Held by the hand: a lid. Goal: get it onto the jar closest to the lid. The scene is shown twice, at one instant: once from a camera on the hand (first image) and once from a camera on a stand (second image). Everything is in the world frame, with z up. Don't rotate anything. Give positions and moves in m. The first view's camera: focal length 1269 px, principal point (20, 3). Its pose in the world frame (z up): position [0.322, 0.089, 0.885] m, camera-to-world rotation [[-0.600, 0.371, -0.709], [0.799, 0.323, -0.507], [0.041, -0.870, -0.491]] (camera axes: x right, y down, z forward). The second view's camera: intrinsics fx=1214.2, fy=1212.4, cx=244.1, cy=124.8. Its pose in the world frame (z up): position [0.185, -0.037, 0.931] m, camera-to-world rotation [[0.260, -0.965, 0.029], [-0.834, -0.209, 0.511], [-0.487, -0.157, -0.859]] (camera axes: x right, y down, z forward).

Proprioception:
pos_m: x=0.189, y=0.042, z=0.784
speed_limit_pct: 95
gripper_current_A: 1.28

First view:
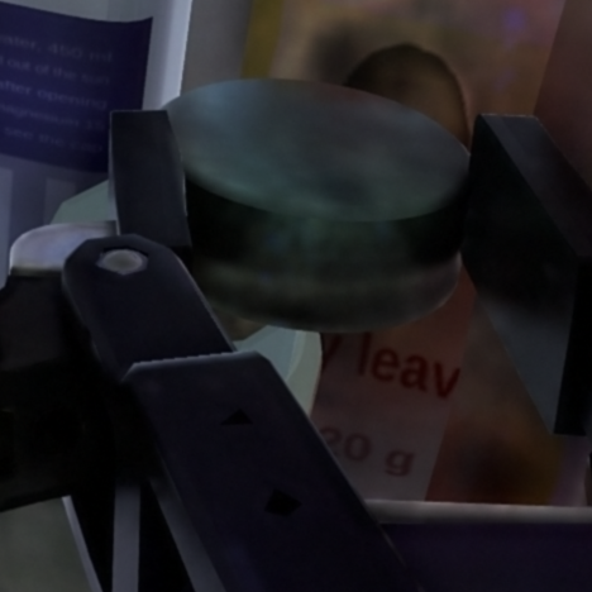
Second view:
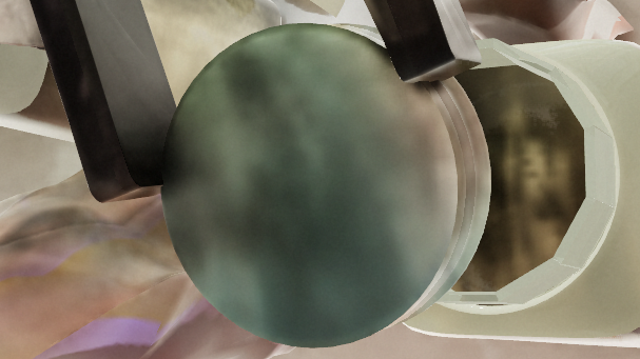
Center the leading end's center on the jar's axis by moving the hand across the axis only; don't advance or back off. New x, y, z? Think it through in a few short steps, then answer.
Now at x=0.189, y=0.042, z=0.784
Move by x=0.006, y=-0.015, z=0.000
x: 0.189 + 0.006 = 0.195
y: 0.042 - 0.015 = 0.027
z: 0.784 + 0.000 = 0.784
So: x=0.195, y=0.027, z=0.784
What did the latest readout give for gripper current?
1.28 A
